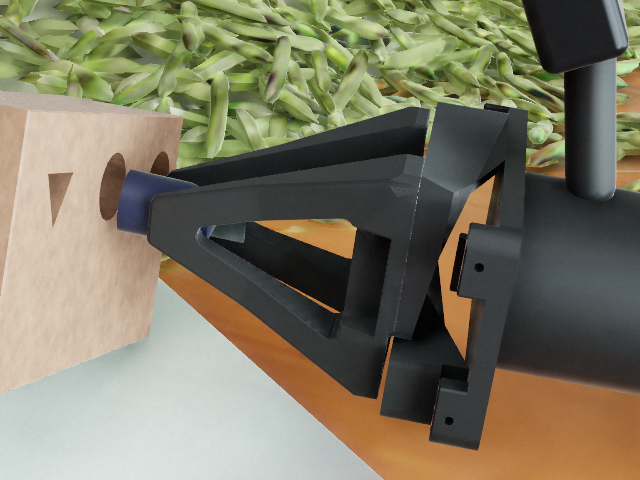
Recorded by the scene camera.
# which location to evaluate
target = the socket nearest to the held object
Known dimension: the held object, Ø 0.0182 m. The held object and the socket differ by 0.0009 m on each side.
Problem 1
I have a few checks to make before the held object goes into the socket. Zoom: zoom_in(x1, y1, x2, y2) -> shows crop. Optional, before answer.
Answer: zoom_in(50, 100, 280, 330)
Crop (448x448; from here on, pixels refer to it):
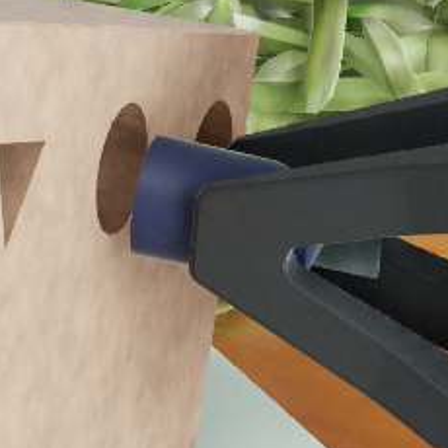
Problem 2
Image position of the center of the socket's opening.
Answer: [122, 168]
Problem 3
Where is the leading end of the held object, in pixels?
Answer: [147, 194]
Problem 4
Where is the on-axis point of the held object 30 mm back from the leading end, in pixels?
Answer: [342, 236]
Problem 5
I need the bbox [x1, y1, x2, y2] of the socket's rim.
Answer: [95, 102, 147, 235]
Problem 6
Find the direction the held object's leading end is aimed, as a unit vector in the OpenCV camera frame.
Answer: [-0.98, -0.21, 0.06]
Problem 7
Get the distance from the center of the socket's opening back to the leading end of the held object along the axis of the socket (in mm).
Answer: 4.8 mm
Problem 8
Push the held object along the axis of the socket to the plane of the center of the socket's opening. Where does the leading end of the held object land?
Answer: [117, 189]
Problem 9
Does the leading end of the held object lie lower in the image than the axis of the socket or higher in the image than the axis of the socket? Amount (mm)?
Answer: lower, 3.1 mm
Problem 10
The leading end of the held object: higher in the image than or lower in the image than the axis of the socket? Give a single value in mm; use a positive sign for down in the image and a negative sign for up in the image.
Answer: 3.1
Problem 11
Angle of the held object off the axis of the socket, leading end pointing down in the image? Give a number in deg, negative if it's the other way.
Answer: -1
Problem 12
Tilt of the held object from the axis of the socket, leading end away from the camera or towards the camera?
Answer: towards
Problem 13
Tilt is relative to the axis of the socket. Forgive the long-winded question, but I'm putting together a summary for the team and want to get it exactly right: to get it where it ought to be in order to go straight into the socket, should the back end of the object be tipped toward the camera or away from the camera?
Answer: Toward
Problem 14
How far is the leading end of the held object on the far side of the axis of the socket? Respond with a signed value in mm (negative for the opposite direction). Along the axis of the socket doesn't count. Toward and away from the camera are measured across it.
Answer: -0.4
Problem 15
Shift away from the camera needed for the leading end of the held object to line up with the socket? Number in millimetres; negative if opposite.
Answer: 0.4
